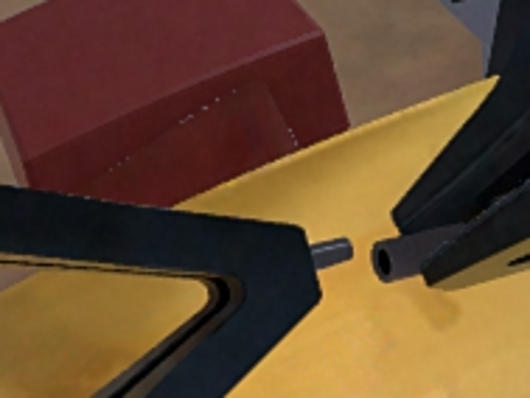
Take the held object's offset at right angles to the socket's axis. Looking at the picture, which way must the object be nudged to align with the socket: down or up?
Down
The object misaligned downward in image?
No
